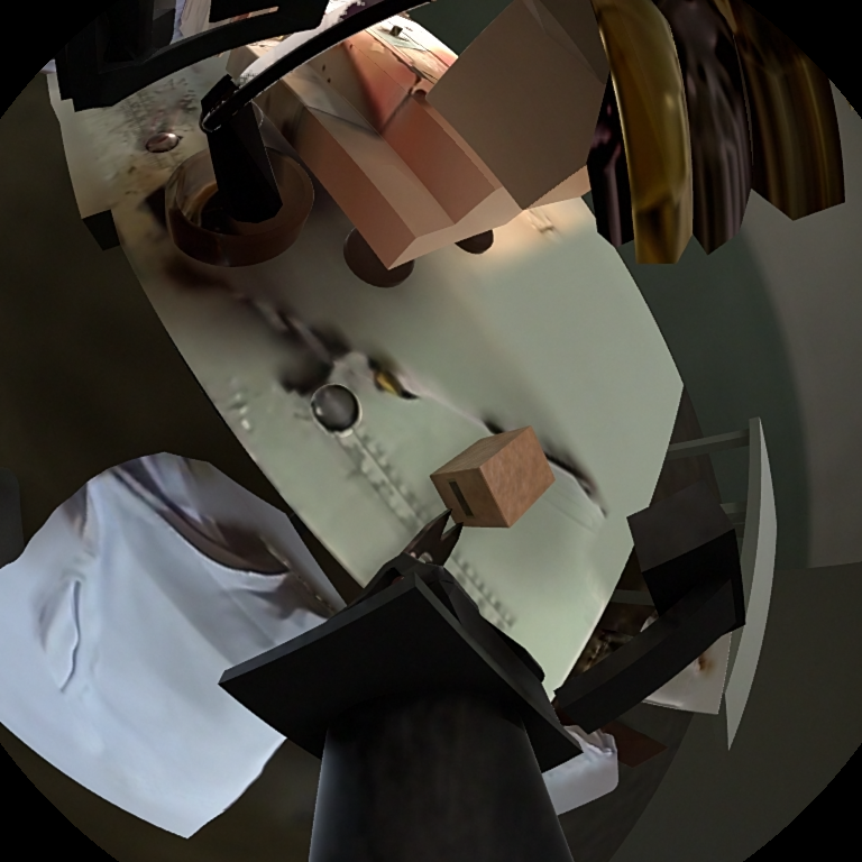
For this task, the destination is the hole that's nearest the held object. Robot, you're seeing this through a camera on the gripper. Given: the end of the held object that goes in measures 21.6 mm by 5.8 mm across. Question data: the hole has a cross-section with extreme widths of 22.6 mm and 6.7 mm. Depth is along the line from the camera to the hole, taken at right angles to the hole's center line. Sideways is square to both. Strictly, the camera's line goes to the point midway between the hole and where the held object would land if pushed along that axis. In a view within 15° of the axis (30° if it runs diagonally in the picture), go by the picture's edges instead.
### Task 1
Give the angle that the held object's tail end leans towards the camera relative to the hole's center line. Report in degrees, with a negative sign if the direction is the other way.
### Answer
3.3
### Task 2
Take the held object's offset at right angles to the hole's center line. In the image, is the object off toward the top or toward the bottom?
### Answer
Bottom
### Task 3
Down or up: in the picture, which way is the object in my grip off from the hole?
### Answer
down
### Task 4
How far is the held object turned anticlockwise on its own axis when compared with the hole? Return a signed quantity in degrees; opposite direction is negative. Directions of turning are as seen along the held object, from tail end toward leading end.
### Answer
2.8
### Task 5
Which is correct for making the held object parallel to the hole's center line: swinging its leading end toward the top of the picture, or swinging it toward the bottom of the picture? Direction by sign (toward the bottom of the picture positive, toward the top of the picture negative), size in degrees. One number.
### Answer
11.7
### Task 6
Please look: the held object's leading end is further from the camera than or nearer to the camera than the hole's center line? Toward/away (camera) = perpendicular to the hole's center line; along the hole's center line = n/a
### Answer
further
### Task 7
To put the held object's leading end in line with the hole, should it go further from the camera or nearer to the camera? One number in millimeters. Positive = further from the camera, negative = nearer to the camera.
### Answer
-11.8
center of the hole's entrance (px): [461, 499]
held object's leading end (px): [455, 515]
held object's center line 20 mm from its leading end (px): [437, 540]
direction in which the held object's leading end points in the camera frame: [0.54, -0.55, 0.64]
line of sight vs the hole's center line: 58.1°
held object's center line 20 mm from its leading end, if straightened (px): [431, 535]
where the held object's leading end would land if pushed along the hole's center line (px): [458, 513]
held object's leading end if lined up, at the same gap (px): [457, 501]
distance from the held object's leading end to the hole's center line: 12.9 mm
